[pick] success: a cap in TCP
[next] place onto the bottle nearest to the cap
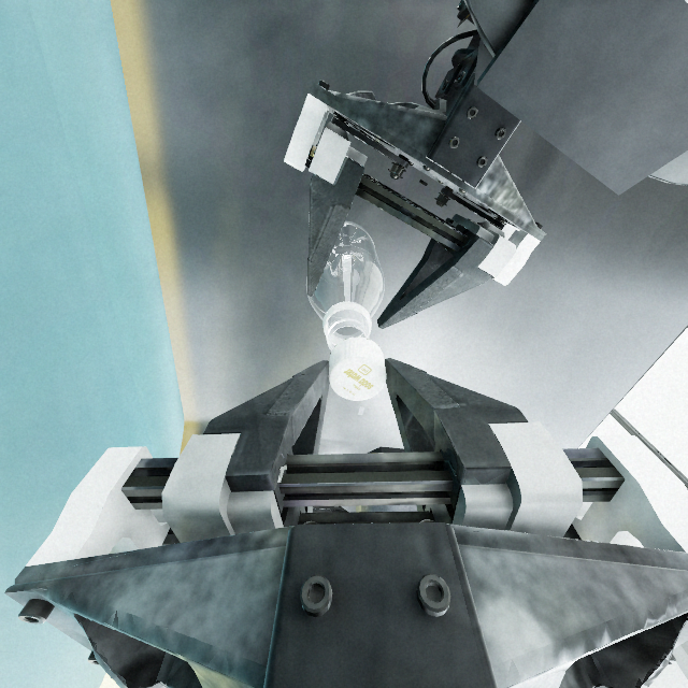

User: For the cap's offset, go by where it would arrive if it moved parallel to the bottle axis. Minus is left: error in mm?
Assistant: 4.3 mm
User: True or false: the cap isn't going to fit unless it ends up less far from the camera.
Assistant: True
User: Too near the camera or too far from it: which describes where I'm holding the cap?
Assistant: Too far from it.
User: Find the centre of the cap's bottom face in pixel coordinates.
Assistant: (356, 359)
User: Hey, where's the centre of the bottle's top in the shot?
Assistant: (348, 342)
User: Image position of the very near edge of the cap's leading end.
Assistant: (355, 336)
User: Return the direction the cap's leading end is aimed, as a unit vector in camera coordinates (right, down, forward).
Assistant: [0.01, -0.53, 0.85]
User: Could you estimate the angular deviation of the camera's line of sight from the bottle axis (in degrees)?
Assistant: 33°
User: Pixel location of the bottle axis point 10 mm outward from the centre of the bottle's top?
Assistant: (348, 351)
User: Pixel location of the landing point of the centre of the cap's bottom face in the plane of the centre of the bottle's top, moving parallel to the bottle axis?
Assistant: (355, 345)
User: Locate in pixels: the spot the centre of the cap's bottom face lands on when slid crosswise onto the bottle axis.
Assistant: (348, 356)
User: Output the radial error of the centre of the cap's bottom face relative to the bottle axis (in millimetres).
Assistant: 4.9 mm
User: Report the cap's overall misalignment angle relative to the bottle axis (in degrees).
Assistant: 2°
